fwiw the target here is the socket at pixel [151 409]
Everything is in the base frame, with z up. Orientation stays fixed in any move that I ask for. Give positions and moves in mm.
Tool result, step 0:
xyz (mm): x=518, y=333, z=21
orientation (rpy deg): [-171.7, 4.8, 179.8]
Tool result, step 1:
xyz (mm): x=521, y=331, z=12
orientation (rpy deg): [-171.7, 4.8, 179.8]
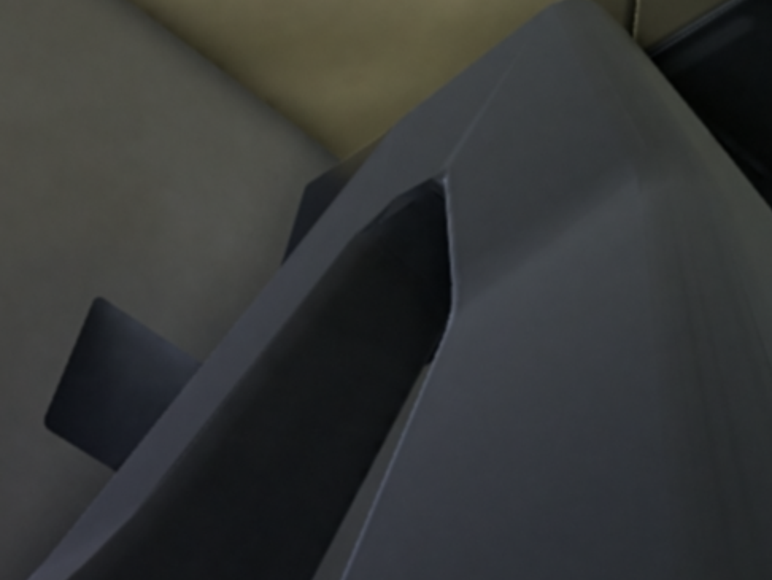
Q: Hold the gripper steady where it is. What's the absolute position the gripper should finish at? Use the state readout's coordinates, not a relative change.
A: x=521, y=331, z=12
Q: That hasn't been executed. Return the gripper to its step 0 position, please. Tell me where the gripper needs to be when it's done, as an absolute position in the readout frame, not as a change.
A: x=518, y=333, z=21
